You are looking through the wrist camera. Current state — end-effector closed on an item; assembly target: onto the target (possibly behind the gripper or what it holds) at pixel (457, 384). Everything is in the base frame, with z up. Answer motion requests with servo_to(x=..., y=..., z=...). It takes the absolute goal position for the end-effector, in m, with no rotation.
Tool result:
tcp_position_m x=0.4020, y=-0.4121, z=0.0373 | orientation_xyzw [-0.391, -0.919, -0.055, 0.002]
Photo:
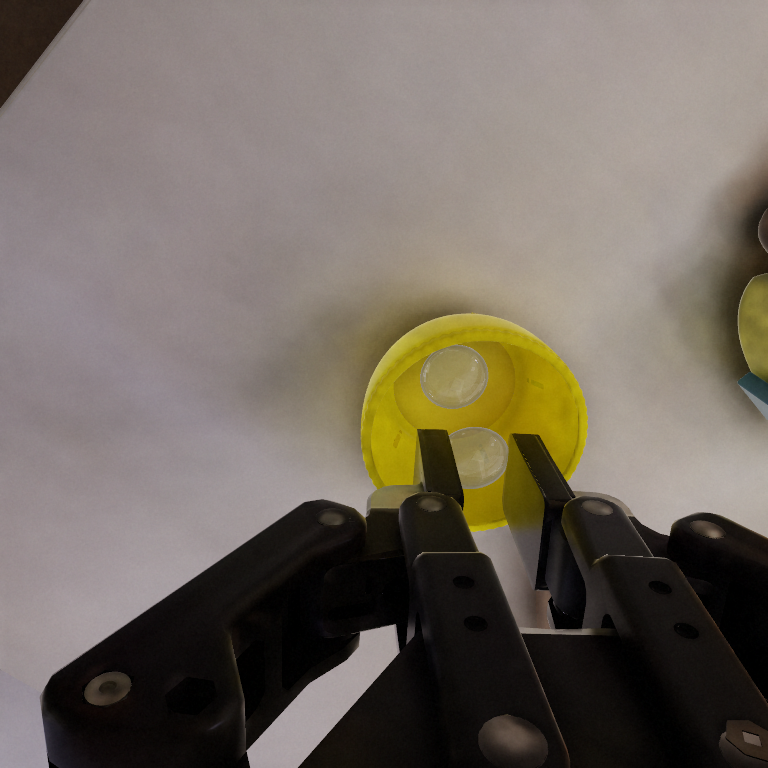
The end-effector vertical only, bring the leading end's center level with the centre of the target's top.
servo_to(x=0.4020, y=-0.4121, z=0.0141)
